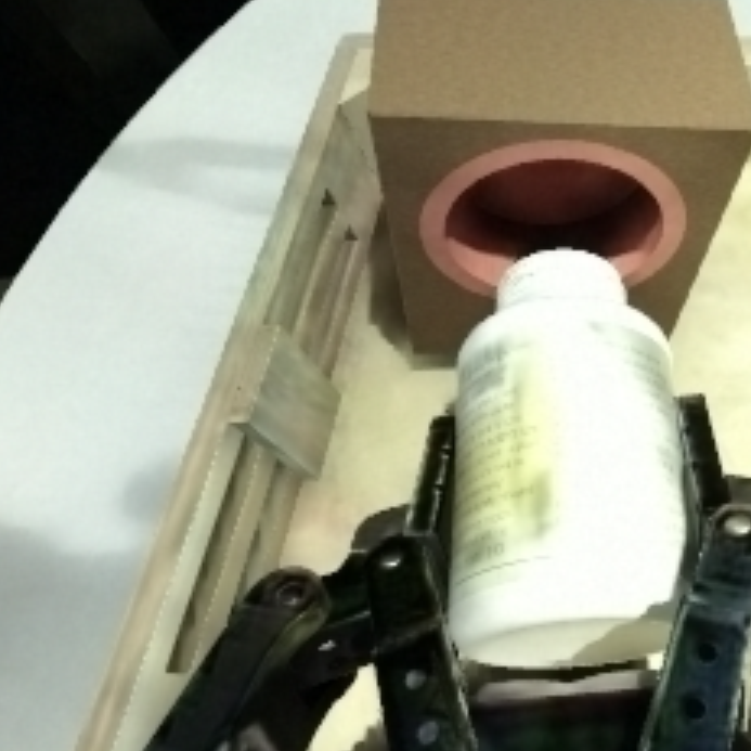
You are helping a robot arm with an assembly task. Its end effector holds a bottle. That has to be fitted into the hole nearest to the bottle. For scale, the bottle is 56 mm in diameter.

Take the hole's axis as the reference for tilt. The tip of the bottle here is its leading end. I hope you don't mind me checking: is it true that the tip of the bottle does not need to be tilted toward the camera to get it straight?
No
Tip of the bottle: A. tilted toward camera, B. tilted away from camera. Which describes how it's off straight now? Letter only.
B
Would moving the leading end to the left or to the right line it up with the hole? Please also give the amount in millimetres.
1 mm left
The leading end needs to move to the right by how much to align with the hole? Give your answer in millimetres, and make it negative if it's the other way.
-1
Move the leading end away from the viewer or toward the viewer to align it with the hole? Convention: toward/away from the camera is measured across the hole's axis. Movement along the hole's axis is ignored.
Toward
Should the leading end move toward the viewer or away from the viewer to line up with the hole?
Toward
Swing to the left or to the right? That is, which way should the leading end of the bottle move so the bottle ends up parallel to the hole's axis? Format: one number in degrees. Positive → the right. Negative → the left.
-0.6
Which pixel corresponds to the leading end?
(560, 288)
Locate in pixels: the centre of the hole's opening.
(555, 235)
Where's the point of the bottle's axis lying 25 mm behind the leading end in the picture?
(565, 363)
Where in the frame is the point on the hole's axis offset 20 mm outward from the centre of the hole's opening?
(559, 300)
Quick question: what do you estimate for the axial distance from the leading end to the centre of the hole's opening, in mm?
2
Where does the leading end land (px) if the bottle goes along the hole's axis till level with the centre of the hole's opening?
(560, 281)
